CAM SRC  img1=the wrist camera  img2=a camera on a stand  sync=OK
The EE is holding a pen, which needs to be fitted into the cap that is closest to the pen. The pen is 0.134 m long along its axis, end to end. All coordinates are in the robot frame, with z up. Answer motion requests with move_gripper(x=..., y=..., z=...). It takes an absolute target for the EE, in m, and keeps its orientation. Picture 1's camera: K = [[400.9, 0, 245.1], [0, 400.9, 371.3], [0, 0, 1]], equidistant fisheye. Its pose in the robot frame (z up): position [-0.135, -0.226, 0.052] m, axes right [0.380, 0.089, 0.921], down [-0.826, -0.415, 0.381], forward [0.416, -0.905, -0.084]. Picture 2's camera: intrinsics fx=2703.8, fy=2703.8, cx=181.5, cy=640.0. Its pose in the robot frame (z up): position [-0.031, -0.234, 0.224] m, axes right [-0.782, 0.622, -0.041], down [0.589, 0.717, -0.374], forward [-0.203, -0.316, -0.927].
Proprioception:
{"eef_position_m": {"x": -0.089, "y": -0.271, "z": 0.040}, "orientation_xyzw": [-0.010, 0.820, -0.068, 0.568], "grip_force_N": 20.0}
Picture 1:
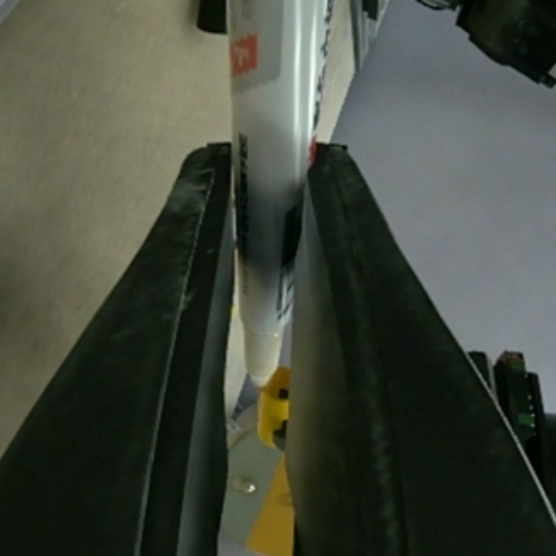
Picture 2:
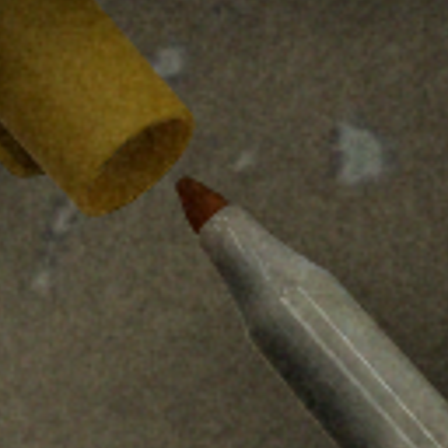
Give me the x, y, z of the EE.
{"x": -0.089, "y": -0.271, "z": 0.040}
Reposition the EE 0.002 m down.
move_gripper(x=-0.089, y=-0.271, z=0.038)
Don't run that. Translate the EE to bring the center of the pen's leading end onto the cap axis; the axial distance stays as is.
move_gripper(x=-0.085, y=-0.270, z=0.045)
